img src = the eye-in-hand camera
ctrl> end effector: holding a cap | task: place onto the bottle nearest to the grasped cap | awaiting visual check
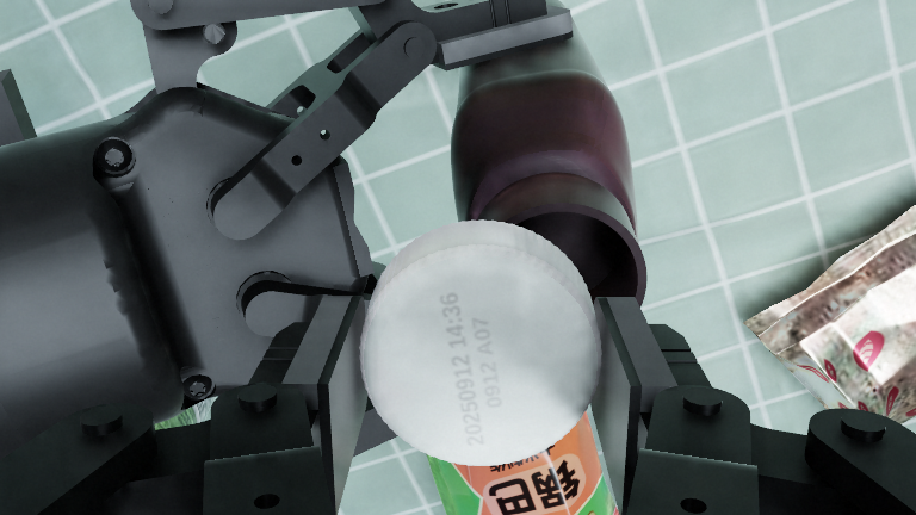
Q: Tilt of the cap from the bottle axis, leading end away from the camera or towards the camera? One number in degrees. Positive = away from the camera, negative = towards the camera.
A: 6

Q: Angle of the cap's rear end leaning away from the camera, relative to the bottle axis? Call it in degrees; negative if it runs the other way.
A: -6

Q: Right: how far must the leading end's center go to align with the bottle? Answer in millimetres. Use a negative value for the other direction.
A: 16

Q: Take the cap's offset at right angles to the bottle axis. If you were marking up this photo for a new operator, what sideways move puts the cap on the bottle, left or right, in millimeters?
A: Right, 16 mm

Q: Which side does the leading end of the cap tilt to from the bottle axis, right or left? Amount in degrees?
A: 0°

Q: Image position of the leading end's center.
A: [480, 326]

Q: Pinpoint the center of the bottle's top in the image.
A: [558, 284]

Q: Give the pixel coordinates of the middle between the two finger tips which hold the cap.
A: [478, 358]

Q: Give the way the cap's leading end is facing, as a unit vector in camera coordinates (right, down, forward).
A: [0.03, -0.33, 0.94]

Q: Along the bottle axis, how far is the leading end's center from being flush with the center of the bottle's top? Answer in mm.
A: 14 mm

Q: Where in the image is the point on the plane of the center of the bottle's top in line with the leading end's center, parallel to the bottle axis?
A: [480, 291]
